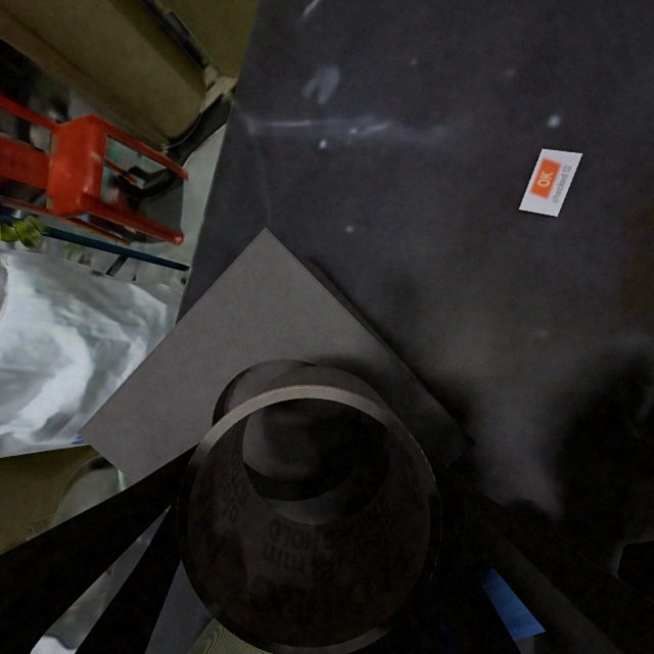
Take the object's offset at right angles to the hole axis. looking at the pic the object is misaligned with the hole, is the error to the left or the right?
to the right

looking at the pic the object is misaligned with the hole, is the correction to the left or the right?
to the left

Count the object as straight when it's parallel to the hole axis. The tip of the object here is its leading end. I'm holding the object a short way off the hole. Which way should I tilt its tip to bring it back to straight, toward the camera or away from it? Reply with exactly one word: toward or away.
toward
